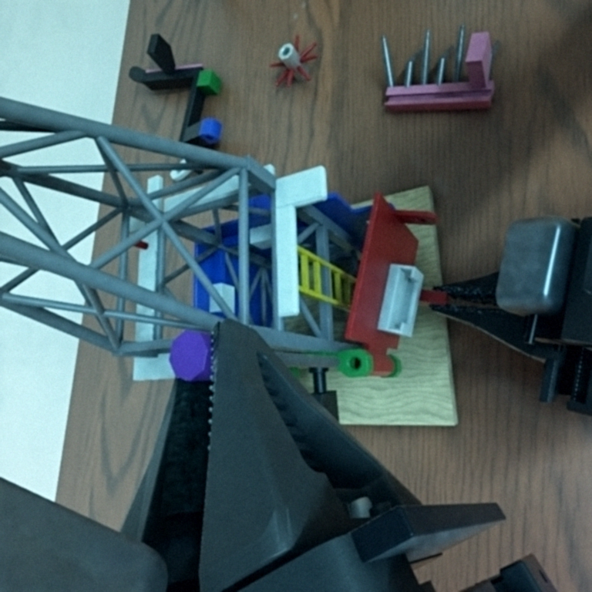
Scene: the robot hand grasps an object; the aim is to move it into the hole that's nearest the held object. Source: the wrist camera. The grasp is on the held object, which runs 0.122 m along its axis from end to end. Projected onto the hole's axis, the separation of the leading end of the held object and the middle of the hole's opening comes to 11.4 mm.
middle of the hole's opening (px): (354, 363)
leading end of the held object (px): (339, 362)
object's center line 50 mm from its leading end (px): (296, 360)
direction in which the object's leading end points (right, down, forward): [0.48, 0.15, 0.87]
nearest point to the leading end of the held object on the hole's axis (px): (346, 362)
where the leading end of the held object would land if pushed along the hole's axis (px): (346, 362)
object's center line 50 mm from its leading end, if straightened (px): (295, 358)
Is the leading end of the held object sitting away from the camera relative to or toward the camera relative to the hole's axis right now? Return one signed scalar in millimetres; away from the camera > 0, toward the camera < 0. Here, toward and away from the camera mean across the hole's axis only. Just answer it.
+4.5
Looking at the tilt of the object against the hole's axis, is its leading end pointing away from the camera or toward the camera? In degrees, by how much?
away, 0.7°
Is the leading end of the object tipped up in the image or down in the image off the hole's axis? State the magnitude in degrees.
up, 1.0°
